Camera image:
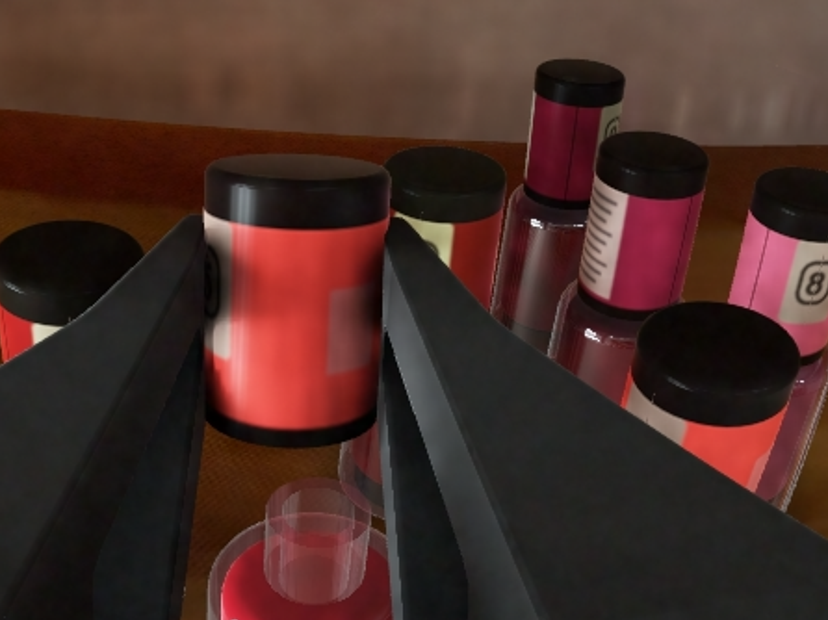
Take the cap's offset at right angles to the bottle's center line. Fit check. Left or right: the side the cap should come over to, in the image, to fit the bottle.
Right
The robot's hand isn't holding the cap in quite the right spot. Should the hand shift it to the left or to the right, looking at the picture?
It should shift it to the right.
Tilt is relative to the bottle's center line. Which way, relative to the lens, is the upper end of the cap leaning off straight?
Away from the lens
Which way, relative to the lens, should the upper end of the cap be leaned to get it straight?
Toward the lens
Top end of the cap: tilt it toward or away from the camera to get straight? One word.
toward
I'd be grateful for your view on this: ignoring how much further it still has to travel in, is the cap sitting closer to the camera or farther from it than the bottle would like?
farther
